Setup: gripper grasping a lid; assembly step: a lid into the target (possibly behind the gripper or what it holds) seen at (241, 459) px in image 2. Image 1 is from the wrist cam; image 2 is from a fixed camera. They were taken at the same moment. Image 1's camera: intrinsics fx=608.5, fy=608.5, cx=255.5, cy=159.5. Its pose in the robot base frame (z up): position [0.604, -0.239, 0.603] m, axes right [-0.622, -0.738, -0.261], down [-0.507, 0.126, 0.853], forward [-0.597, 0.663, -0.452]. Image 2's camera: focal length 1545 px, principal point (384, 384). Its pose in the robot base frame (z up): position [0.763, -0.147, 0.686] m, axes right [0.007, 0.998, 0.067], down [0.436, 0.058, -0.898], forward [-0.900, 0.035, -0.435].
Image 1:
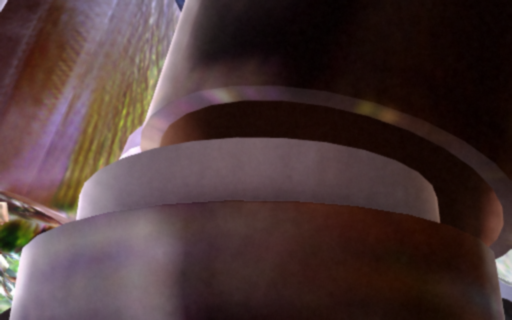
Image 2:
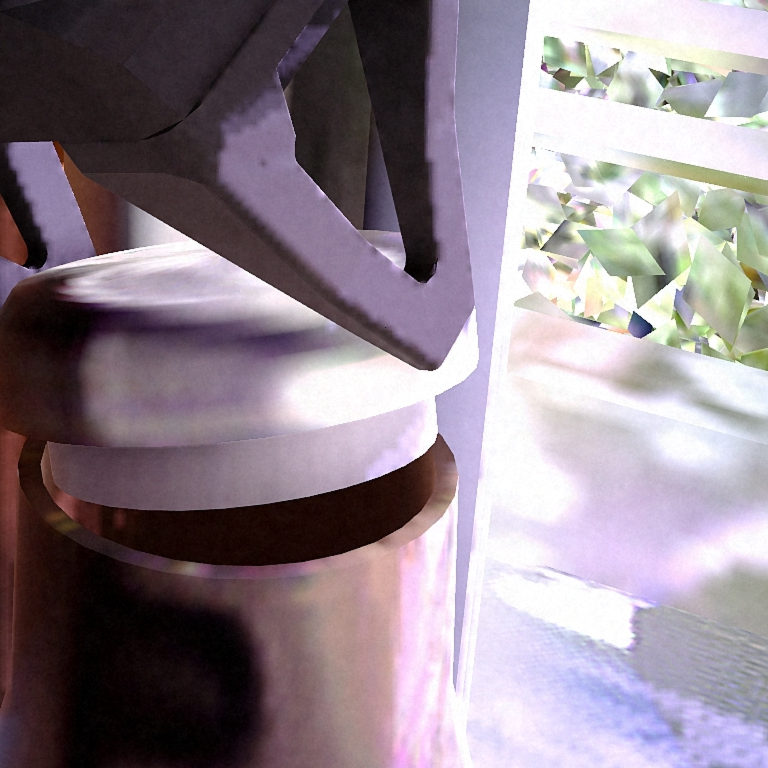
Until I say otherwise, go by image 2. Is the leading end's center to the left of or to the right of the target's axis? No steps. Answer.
right
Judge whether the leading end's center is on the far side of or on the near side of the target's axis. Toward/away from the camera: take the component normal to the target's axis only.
near side
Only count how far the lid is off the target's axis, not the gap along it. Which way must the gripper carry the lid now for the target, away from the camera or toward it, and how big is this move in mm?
Away from the camera, 15.0 mm.
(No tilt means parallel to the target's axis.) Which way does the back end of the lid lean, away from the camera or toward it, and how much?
Away from the camera, 13 degrees.
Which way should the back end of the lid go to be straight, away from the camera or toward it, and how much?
Toward the camera, 13 degrees.
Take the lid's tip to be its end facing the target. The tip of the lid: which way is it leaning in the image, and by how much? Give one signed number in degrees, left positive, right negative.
-8°
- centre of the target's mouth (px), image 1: (320, 201)
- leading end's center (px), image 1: (257, 214)
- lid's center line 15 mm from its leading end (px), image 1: (257, 293)
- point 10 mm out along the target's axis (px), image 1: (310, 244)
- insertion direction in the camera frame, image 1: [0.26, -0.85, 0.45]
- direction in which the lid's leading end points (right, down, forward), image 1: [0.01, -0.91, 0.41]
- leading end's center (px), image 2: (246, 447)
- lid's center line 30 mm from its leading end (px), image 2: (226, 276)
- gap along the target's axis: 10.6 mm
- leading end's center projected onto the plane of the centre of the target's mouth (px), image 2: (244, 501)
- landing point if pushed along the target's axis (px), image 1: (271, 167)
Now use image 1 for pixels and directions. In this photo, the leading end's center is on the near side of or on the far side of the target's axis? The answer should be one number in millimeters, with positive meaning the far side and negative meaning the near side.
-9.7
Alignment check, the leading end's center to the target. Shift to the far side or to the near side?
far side
